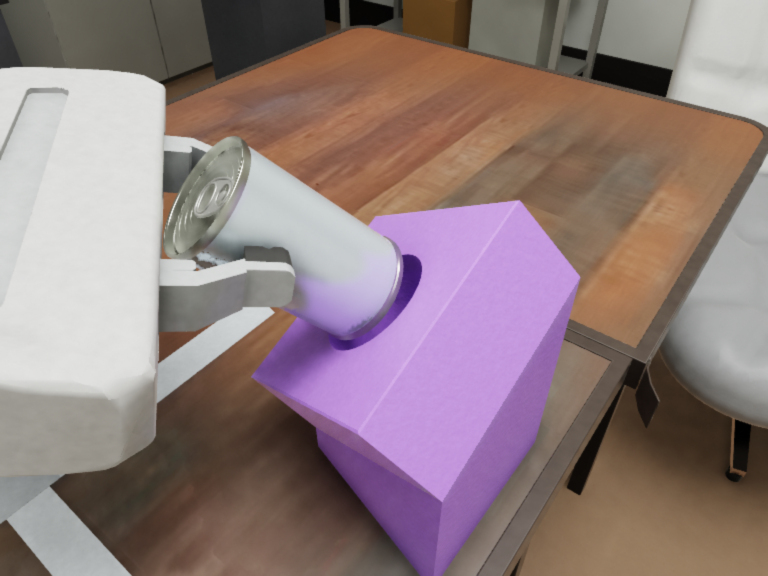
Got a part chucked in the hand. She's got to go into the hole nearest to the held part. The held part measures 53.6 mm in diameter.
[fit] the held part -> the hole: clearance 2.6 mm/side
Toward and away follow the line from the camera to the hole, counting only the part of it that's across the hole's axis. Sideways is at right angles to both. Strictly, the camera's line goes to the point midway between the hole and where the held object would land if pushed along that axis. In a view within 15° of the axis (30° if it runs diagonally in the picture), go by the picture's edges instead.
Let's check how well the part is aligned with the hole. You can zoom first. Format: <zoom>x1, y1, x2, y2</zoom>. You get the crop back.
<zoom>100, 60, 460, 420</zoom>
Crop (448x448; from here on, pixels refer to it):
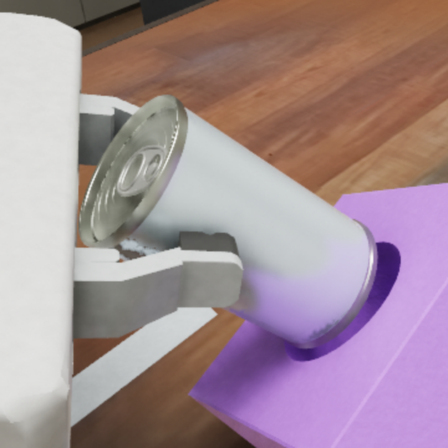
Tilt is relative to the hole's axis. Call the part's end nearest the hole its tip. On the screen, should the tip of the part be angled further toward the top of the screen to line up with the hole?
No
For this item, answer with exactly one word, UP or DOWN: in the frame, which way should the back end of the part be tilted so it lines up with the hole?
UP
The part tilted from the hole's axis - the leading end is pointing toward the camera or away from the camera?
away
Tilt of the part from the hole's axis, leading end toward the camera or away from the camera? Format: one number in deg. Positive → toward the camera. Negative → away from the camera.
-13.4
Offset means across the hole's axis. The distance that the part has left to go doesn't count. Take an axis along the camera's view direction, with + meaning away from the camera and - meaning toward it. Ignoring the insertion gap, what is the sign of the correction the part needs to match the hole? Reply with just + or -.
-
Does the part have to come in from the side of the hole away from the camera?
Yes
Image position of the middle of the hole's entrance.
x=340, y=299
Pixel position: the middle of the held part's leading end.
x=326, y=283
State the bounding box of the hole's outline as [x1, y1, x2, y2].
[284, 241, 400, 361]
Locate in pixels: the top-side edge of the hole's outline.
x=393, y=244
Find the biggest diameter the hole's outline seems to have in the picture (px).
153 px
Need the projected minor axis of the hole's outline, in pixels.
65 px
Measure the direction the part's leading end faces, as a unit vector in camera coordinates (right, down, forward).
[0.68, 0.40, 0.61]
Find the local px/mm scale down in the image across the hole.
2.6
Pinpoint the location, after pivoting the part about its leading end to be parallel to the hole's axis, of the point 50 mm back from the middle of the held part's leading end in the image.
x=232, y=193
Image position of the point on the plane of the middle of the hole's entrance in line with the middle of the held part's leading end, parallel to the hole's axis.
x=339, y=296
